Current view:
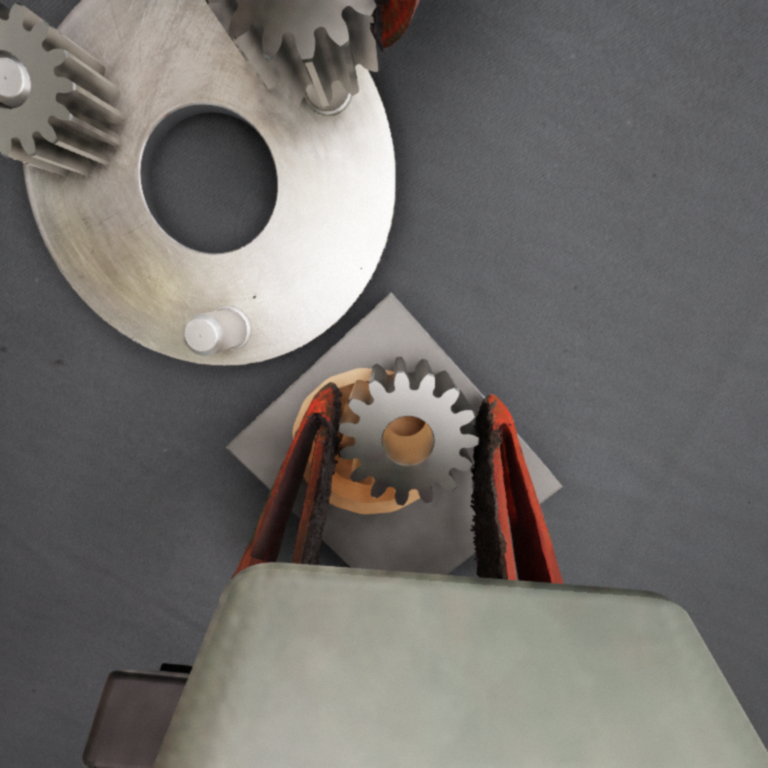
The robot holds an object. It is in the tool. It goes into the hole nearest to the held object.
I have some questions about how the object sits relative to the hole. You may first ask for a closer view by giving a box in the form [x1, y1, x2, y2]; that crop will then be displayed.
[300, 260, 660, 620]
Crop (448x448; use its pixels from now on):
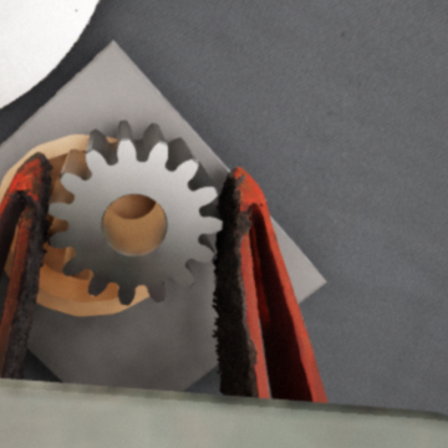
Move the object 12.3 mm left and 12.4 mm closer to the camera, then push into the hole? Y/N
No. That move goes the wrong way. Move the object 12.3 mm left and 12.4 mm farther from the camera. Then push it straight in.
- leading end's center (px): [131, 193]
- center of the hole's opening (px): [86, 229]
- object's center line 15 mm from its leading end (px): [132, 211]
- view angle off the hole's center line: 21°
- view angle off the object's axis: 18°
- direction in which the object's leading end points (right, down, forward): [0.02, -0.23, 0.97]
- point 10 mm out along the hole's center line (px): [84, 242]
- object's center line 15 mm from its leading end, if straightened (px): [132, 211]
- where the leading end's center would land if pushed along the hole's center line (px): [131, 191]
